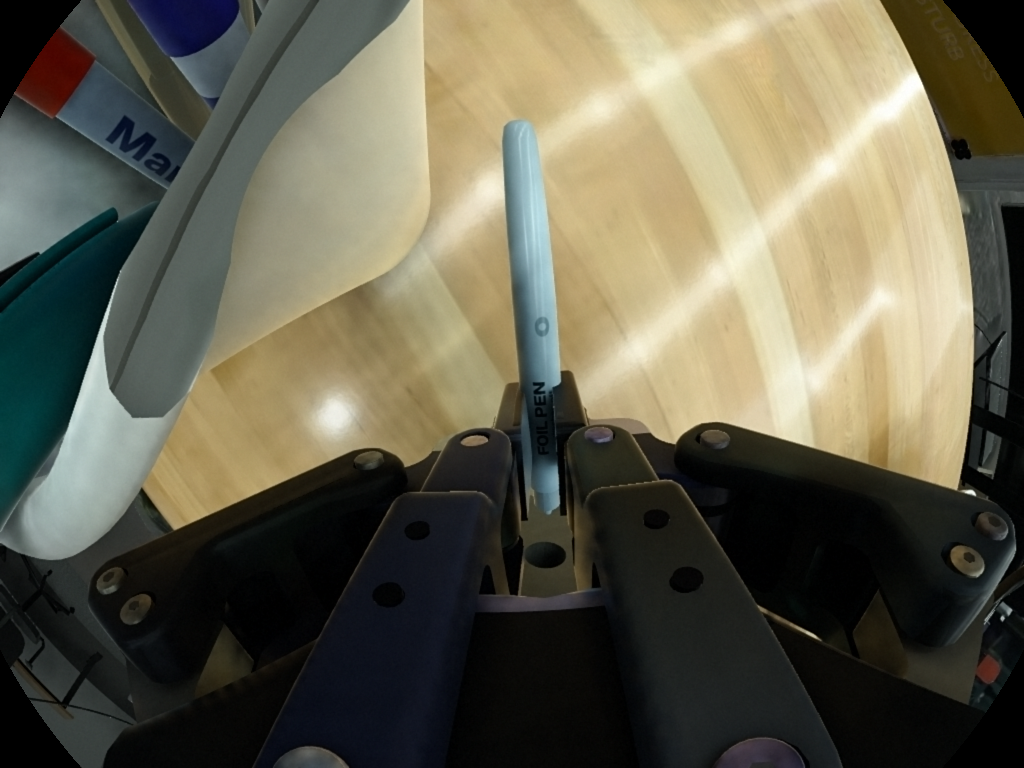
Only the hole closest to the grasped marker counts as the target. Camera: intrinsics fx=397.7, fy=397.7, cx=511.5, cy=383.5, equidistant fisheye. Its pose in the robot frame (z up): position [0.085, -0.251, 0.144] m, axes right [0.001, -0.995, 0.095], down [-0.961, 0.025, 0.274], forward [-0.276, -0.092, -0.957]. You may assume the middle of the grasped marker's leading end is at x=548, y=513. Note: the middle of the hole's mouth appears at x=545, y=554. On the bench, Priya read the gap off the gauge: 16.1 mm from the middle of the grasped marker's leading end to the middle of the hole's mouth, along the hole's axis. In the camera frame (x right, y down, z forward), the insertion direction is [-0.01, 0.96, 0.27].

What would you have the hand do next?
Tilt the grasped marker's tail end 4° right and 14° away from the camera, pivoting on its leading end. Move the grasped marker 0.0020 m toward the camera. Then guide it straight in.

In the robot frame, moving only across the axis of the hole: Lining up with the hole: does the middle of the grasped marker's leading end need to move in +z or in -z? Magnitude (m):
+z, 0.0019 m

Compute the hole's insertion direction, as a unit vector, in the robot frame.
[-1.00, 0.01, 0.00]

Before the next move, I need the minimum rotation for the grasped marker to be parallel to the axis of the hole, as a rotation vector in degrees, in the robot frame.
[0, 13, -7]
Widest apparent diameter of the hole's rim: 42 px
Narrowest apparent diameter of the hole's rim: 26 px
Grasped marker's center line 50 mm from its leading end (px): x=539, y=378
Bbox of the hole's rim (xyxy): [524, 541, 566, 568]
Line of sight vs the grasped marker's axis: 42°
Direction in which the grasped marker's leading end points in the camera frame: [0.10, 0.87, 0.49]
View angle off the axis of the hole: 50°
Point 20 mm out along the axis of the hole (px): x=548, y=506
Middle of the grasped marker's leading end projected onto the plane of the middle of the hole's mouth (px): x=545, y=550
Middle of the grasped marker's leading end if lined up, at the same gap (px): x=547, y=516
